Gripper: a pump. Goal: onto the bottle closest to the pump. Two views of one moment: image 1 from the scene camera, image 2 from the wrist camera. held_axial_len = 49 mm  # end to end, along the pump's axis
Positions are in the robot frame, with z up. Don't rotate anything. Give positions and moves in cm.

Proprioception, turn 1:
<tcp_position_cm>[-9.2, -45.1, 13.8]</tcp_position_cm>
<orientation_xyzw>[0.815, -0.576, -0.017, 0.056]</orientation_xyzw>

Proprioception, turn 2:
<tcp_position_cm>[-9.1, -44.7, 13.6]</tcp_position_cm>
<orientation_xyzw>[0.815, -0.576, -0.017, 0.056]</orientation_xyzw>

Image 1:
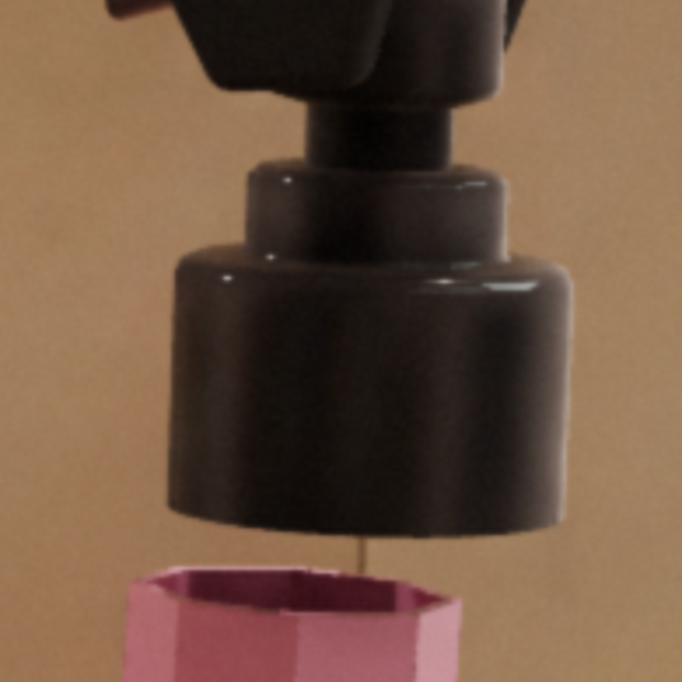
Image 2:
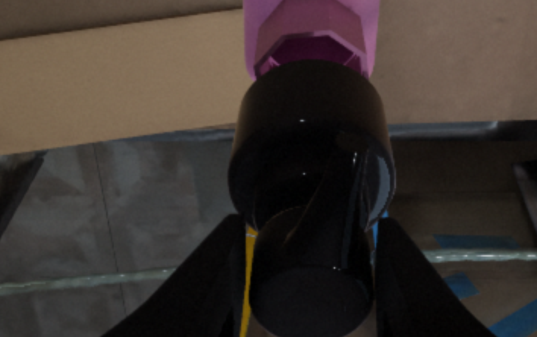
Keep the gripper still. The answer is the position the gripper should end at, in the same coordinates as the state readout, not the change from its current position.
[-9.1, -44.7, 13.6]
